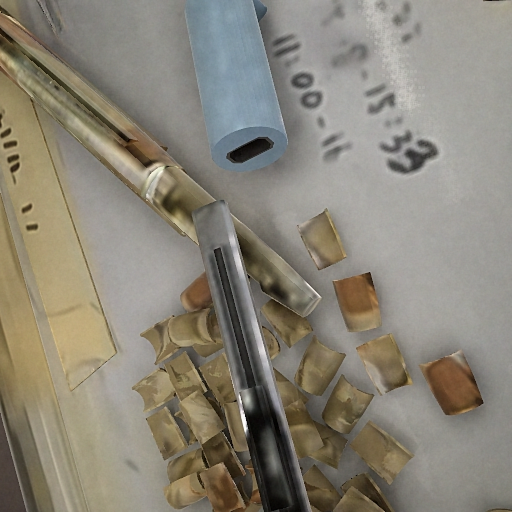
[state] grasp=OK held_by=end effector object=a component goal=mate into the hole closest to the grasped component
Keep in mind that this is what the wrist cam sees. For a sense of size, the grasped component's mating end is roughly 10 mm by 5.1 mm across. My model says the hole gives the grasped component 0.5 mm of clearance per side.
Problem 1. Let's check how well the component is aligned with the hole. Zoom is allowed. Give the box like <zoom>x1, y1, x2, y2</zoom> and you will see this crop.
<zoom>100, 120, 350, 370</zoom>
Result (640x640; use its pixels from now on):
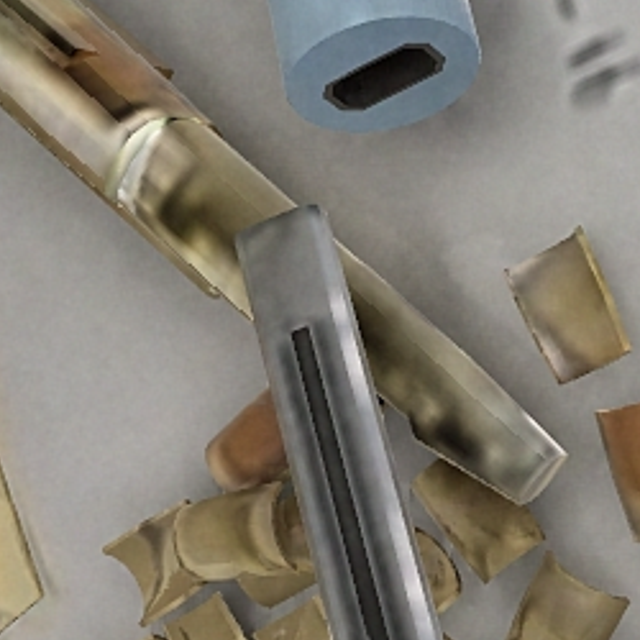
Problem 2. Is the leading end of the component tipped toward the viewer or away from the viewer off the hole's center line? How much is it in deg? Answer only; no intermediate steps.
1 degree toward
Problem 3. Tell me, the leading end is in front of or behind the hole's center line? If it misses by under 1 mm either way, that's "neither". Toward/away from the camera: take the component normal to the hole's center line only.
behind
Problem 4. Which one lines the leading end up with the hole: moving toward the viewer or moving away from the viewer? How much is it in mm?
11.8 mm toward
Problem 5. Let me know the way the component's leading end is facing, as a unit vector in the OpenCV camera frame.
[-0.25, -0.90, 0.36]
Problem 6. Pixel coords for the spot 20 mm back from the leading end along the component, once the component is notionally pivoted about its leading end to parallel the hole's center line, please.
(310, 398)
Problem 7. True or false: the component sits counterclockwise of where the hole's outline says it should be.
False.
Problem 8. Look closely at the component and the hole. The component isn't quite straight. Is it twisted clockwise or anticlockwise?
clockwise
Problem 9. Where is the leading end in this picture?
(280, 225)
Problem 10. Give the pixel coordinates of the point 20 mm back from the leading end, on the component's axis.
(324, 396)
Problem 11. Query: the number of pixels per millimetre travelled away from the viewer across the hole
5.5
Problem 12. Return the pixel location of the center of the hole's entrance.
(383, 77)
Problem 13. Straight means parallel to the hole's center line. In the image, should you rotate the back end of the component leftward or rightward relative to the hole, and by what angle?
Leftward, 4°
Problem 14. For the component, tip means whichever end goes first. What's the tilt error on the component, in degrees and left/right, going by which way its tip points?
4° left
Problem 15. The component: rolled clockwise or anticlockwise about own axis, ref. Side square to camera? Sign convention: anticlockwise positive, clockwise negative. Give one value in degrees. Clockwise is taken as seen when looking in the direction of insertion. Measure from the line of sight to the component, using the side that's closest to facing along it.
+17
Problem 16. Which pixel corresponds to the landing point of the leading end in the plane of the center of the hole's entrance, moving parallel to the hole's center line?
(269, 161)
